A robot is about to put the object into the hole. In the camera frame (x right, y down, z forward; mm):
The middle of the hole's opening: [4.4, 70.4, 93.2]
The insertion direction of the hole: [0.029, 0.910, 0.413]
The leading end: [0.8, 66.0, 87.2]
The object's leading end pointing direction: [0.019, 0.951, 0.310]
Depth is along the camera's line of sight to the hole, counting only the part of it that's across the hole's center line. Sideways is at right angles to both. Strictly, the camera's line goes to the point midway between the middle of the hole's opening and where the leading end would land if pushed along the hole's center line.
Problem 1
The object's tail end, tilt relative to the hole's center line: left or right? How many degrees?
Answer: right, 1°
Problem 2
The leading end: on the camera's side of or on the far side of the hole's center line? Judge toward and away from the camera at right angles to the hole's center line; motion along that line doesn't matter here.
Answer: camera's side
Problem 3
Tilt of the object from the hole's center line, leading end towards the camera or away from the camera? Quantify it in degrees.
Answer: towards, 6°
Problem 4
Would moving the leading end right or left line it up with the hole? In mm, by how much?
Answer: right, 3.5 mm
